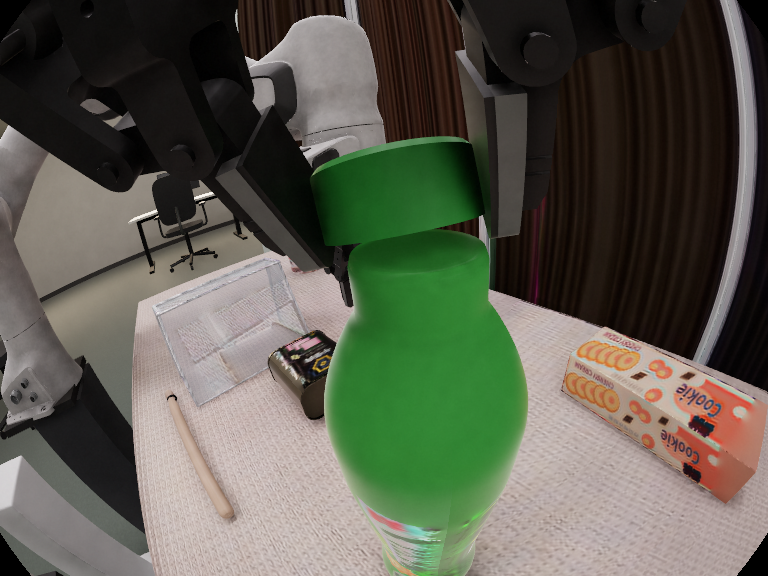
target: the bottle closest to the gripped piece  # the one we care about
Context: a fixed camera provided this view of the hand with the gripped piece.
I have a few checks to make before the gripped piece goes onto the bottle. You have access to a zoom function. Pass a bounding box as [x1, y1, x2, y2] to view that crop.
[230, 100, 530, 400]
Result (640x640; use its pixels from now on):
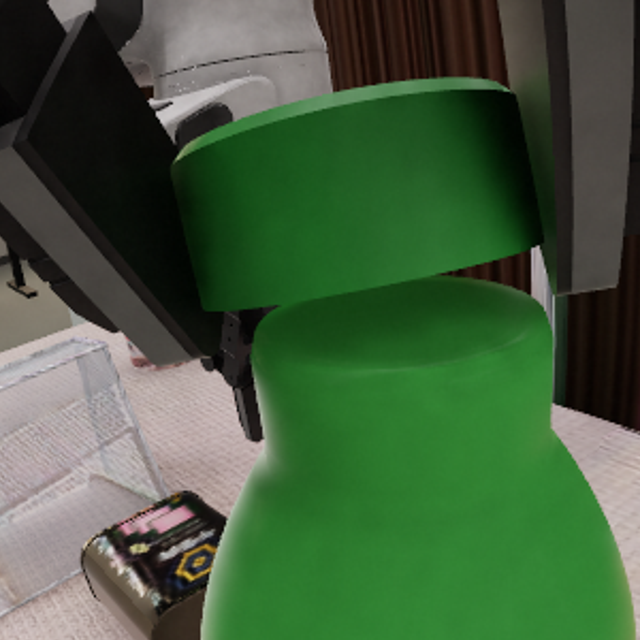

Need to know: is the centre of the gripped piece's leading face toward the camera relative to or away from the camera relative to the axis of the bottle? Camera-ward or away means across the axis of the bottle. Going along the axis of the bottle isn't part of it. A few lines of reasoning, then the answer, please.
Lower end at [372, 267], bottle at [399, 315]
Gap along the axis ≈ 4.5 mm
Pushed straight on, it lands at [376, 304]
Its miss has a component of 13.0 px away from the camera
Scale that way ≈ 2.75 px/mm
Offset = 13.0 / 2.75 = 4.7 mm
Answer: Away

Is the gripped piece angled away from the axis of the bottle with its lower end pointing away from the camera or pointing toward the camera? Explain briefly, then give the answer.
If it were straight, the gripped piece would be seen about 75° from end-on
It's seen about 85° from end-on
Its top leans 85 - 75 = 10° away from the camera, so its lower end points toward the camera
Answer: Toward

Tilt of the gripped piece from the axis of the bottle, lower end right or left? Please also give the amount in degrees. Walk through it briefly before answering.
Lower end at [372, 267]
10 mm back along its center line: [354, 183]
If it were straight, that would be at [364, 182]
The difference has a component of 10.3 px left
At about 8.88 px/mm, that's 10.3 / 8.88 = 1.2 mm
Its top leans asin(1.2 / 10) = 7° that way, so its lower end points right
Answer: Right, 7°

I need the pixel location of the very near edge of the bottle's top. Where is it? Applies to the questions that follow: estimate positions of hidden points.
[407, 376]

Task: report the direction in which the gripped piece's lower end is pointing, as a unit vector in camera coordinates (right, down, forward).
[0.21, 0.94, 0.26]

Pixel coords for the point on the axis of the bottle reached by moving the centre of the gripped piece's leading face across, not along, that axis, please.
[396, 276]
